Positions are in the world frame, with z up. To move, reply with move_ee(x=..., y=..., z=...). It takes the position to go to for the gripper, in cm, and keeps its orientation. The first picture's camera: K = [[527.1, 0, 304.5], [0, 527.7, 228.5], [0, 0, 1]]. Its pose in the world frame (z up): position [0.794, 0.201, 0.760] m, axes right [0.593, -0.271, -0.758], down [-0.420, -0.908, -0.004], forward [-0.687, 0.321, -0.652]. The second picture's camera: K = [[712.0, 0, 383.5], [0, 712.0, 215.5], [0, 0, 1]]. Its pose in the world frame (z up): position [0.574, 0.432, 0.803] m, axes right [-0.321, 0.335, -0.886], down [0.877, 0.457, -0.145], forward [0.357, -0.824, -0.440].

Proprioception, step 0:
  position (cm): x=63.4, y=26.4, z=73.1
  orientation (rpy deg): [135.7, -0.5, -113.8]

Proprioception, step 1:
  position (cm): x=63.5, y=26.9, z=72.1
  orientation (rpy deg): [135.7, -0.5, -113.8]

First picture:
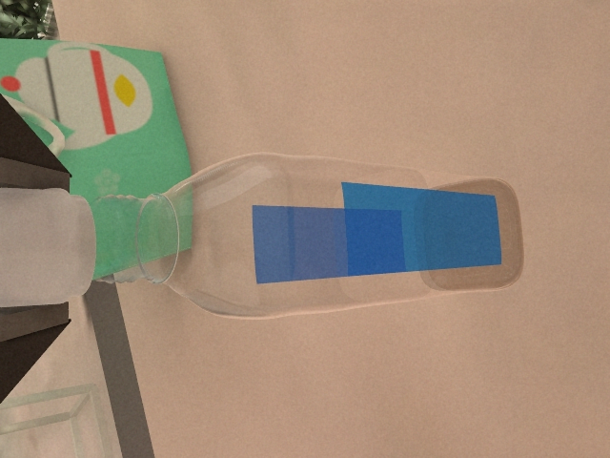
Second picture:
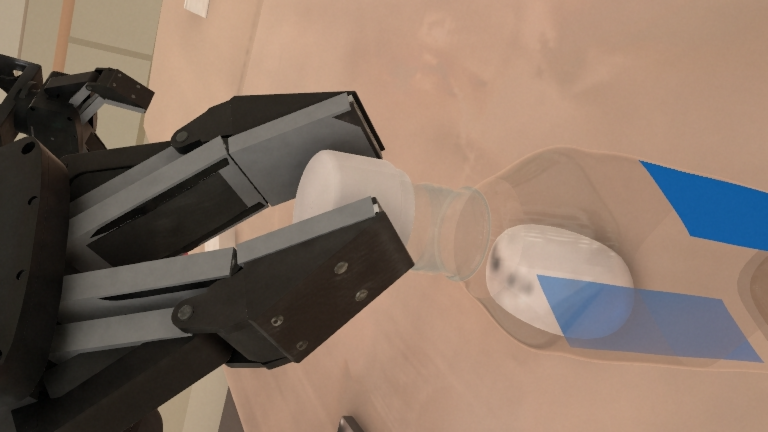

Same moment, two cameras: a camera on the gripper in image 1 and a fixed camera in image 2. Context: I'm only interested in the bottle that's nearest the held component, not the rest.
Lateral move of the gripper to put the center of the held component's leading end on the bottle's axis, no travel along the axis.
move_ee(x=63.5, y=27.1, z=72.1)
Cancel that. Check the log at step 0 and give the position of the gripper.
x=63.4, y=26.4, z=73.1
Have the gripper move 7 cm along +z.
move_ee(x=63.5, y=26.9, z=79.1)
